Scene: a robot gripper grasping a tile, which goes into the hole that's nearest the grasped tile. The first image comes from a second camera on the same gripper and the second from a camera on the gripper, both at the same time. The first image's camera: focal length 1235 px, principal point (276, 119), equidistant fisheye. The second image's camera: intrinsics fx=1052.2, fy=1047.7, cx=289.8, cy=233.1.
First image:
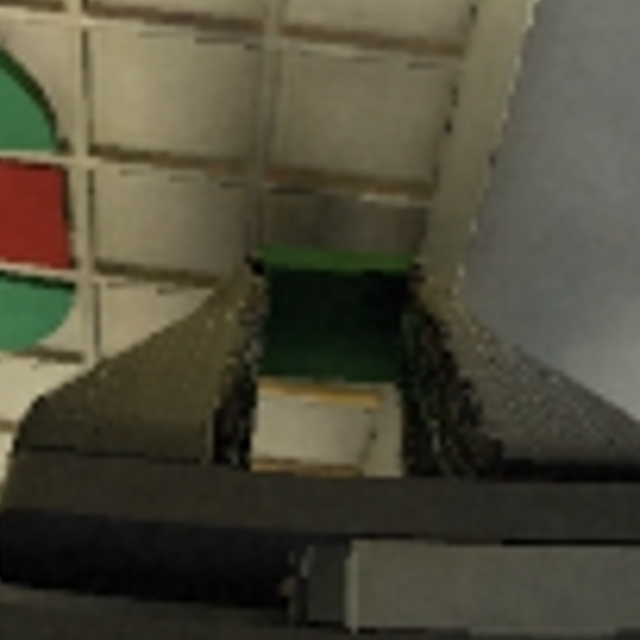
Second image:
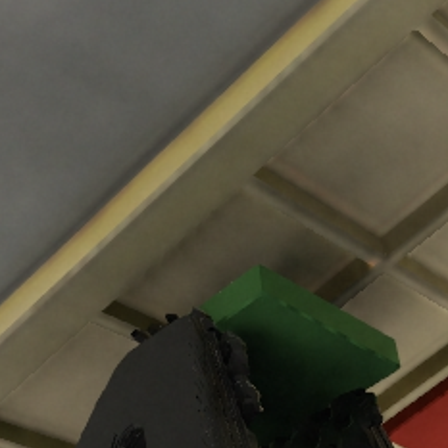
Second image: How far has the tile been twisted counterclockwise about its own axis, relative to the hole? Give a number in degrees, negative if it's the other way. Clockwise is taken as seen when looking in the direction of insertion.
1
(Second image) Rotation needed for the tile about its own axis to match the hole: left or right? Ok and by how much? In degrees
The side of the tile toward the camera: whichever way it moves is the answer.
Right, 1°
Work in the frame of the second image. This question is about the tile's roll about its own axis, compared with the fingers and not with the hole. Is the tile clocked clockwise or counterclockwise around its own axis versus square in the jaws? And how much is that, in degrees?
Clockwise, 1°
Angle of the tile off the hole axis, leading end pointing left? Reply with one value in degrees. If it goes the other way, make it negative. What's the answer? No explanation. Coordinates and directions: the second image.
-8
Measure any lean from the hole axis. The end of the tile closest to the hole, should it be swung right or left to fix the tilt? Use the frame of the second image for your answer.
It should be swung left.
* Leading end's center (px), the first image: (332, 307)
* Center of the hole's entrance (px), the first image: (338, 255)
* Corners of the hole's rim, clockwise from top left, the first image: (263, 189), (430, 210), (406, 314), (254, 296)
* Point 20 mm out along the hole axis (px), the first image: (329, 347)
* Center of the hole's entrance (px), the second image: (240, 288)
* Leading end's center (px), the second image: (260, 350)
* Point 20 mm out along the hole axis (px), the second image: (273, 402)
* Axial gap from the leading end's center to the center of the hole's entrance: 12 mm
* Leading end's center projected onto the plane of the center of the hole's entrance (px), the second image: (242, 288)
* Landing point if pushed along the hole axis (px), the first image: (337, 256)
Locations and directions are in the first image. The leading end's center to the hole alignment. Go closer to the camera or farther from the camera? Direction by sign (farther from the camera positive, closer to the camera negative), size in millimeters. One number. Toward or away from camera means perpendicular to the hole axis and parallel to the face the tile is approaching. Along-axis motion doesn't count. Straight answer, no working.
0
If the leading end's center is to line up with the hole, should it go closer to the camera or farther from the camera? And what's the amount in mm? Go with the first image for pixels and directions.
0 mm
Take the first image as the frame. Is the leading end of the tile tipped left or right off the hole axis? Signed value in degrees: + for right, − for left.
-3
